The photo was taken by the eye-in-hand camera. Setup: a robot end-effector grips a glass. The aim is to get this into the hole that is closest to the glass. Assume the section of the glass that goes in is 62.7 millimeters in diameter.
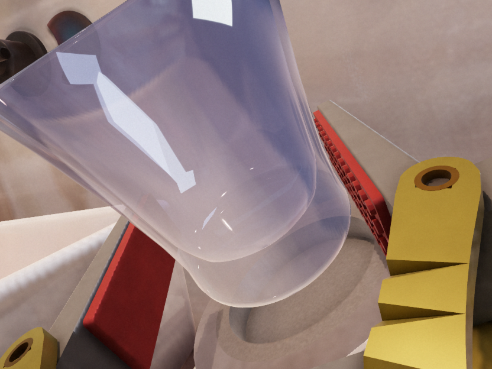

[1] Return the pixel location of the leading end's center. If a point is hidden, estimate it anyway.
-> (267, 230)
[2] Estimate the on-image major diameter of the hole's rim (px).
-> 172 px
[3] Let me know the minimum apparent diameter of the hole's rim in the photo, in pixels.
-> 87 px
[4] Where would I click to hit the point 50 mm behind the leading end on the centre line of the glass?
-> (193, 122)
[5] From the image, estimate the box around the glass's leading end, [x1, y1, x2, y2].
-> [196, 172, 351, 309]
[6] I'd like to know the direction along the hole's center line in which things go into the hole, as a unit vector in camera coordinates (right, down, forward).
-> [0.59, 0.78, 0.21]
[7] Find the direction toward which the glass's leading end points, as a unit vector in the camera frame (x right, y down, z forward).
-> [0.46, 0.70, 0.55]
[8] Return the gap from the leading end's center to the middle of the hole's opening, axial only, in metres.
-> 0.0196 m
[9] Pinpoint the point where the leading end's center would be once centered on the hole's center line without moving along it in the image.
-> (266, 232)
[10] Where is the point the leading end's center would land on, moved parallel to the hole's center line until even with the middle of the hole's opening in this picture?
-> (297, 269)
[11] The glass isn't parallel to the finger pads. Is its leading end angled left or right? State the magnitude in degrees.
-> right, 1°
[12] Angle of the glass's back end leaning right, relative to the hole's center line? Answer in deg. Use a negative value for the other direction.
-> 2
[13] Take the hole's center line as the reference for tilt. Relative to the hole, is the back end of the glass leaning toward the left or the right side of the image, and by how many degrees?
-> Toward the right side, 2 degrees
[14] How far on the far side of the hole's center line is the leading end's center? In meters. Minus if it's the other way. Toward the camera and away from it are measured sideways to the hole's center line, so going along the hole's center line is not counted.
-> 0.0003
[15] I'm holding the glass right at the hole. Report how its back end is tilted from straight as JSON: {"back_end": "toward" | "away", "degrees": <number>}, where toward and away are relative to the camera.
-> {"back_end": "toward", "degrees": 21}
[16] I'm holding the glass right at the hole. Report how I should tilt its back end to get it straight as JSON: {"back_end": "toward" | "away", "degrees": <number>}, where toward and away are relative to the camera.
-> {"back_end": "away", "degrees": 21}
